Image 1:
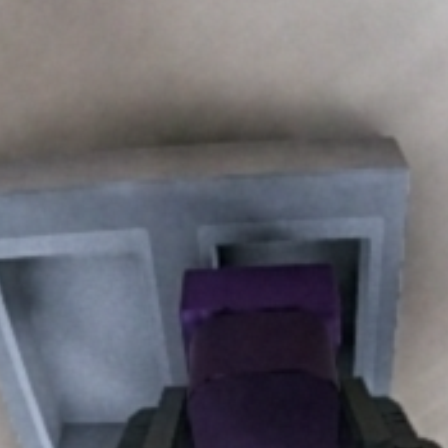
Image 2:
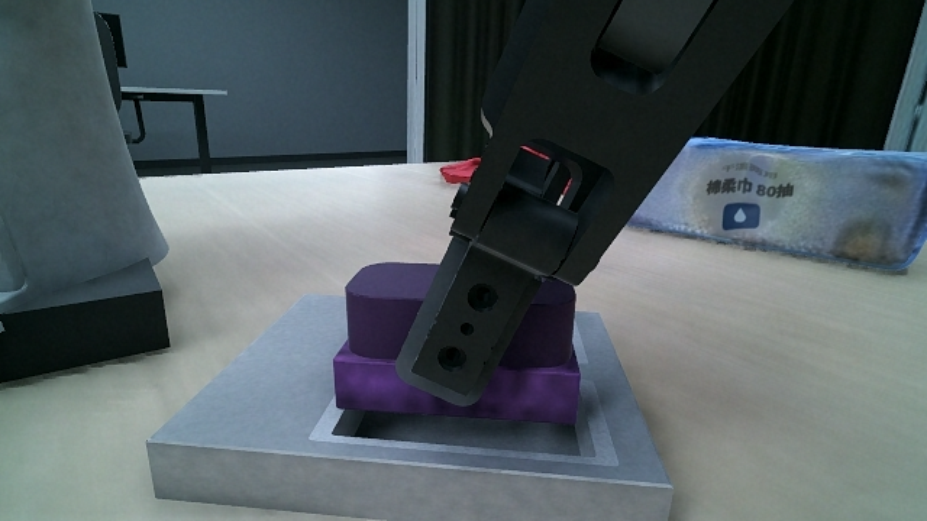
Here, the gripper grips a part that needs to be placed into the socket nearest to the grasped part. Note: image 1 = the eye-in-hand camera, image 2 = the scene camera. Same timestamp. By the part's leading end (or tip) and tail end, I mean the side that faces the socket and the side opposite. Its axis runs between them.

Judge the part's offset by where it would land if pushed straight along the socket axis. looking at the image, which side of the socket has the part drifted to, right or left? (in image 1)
left

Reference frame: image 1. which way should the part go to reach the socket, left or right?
right

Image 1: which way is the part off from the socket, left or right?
left

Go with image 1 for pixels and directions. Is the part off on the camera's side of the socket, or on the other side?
the other side
